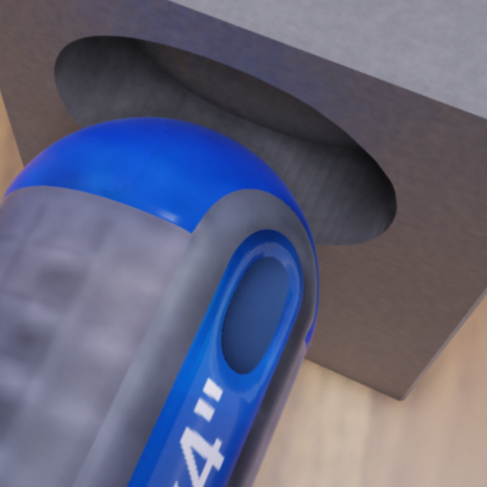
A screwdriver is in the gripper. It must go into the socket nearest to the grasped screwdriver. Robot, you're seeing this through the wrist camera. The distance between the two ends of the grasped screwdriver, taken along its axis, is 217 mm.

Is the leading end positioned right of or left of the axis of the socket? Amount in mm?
0.3 mm left

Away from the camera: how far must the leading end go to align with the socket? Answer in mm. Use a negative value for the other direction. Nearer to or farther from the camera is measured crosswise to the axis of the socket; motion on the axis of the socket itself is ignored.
-2.0

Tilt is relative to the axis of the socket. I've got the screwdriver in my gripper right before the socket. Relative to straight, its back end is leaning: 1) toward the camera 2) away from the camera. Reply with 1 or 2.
1

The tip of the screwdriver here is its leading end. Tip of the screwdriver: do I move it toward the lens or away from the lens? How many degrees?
Toward the lens, 7°

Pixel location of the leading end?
(209, 157)

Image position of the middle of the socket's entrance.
(217, 148)

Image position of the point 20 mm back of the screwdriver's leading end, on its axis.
(130, 319)

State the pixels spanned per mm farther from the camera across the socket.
3.7

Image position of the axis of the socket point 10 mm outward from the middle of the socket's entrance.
(177, 231)

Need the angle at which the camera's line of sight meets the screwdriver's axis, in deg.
62

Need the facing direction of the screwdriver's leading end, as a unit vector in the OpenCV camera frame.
[0.45, -0.79, 0.42]

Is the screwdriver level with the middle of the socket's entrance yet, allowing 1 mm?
yes

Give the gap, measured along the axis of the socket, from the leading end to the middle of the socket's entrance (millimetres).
0.5

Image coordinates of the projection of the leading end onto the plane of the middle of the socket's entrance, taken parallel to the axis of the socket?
(211, 153)

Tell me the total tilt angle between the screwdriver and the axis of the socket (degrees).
7
